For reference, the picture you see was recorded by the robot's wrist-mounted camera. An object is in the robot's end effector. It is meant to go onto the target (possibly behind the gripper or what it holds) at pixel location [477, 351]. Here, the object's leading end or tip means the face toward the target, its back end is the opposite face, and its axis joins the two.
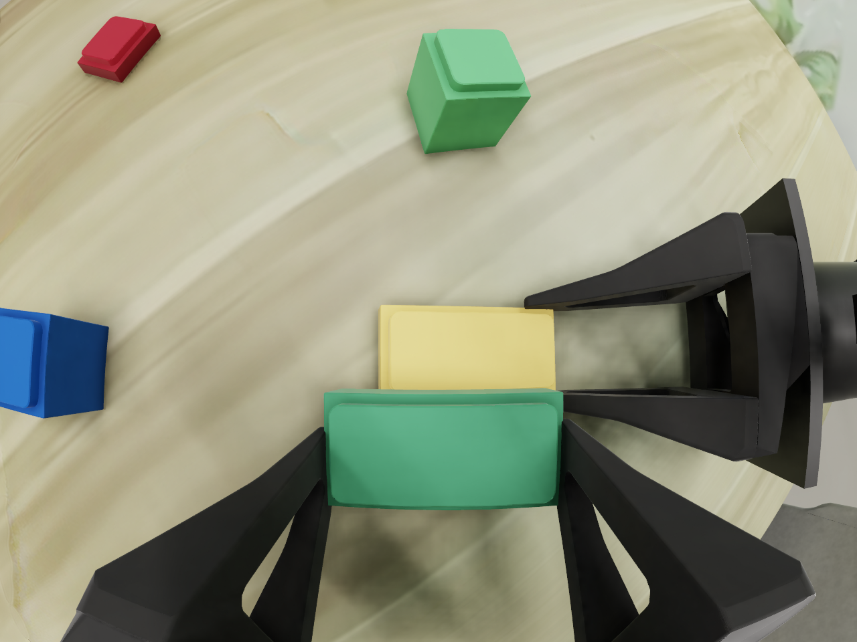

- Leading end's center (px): (443, 440)
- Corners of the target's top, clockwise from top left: (389, 309), (554, 312), (556, 387), (389, 393)
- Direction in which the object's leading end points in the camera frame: [0.04, 0.10, 0.99]
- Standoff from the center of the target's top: 0.0084 m
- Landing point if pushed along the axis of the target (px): (437, 436)
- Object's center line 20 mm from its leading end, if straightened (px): (461, 453)
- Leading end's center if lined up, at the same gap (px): (485, 350)
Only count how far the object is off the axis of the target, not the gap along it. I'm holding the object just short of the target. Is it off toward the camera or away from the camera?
It's off toward the camera.
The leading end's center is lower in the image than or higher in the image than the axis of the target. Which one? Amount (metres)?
Lower, 0.0303 m
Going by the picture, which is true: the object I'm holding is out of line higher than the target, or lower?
lower
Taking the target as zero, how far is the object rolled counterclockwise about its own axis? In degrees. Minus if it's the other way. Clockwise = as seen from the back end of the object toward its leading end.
-1
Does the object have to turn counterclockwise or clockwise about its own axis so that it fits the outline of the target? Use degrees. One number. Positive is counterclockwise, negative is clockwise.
+1
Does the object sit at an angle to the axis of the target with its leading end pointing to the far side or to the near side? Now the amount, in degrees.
Far side, 13°
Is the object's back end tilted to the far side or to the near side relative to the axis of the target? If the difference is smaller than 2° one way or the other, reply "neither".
Near side
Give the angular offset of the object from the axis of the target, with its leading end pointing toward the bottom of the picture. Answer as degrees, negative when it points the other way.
-4
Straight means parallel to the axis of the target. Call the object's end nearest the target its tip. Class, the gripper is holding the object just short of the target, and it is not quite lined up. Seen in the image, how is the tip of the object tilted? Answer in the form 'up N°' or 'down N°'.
up 4°
